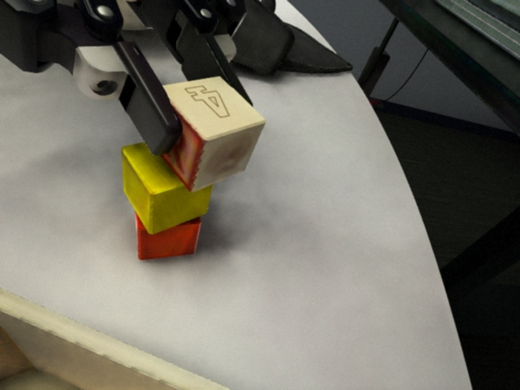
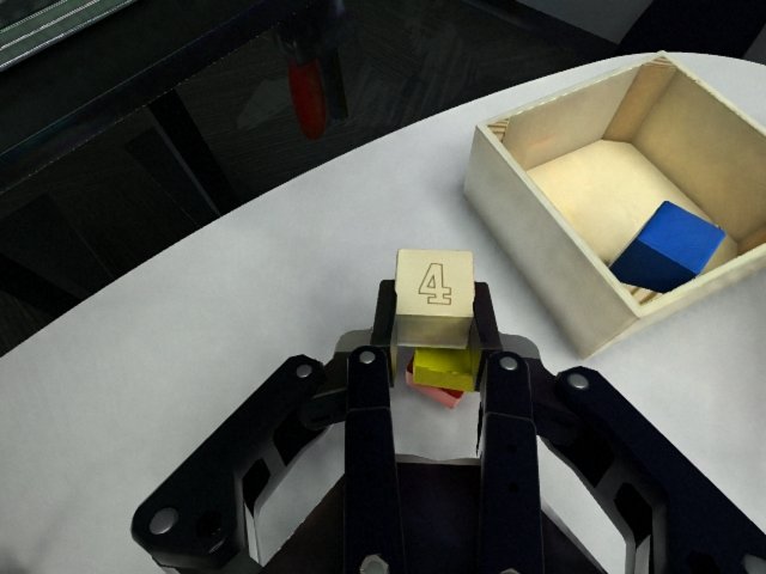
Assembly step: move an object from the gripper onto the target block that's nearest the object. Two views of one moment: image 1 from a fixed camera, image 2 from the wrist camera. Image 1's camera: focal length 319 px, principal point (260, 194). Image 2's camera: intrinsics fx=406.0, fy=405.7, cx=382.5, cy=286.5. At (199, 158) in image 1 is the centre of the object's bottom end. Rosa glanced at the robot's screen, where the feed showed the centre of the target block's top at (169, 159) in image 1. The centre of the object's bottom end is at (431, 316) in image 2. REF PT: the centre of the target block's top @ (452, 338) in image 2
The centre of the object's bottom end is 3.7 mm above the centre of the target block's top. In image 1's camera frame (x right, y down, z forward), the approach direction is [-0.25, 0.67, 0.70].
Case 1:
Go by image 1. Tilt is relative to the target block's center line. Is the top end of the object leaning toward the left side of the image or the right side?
Right side

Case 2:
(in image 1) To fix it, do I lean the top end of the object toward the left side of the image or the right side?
Left side

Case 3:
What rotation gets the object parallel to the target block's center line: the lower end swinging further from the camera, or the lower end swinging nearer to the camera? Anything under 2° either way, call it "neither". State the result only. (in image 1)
nearer

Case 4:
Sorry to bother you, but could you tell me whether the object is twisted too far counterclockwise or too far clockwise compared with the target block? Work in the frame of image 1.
Counterclockwise

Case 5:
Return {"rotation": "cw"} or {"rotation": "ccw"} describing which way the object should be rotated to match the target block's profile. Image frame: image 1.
{"rotation": "cw"}

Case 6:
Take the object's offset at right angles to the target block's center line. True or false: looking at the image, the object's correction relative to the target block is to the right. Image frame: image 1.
False

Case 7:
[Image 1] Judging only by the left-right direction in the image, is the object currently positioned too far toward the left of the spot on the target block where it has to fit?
No
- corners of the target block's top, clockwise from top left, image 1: (119, 145), (183, 132), (217, 173), (151, 194)
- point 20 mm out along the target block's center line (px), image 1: (172, 120)
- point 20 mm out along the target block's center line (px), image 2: (457, 320)
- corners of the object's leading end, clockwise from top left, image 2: (399, 286), (464, 288), (467, 349), (395, 346)
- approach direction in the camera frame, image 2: [0.06, 0.45, 0.89]
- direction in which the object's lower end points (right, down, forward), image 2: [0.06, 0.54, 0.84]
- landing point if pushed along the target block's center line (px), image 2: (431, 319)
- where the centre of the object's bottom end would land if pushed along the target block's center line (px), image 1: (198, 164)

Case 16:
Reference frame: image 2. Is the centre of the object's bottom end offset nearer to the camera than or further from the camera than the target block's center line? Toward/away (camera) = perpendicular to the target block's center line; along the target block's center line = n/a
further

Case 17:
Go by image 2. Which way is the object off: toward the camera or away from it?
Away from the camera, 6 mm.
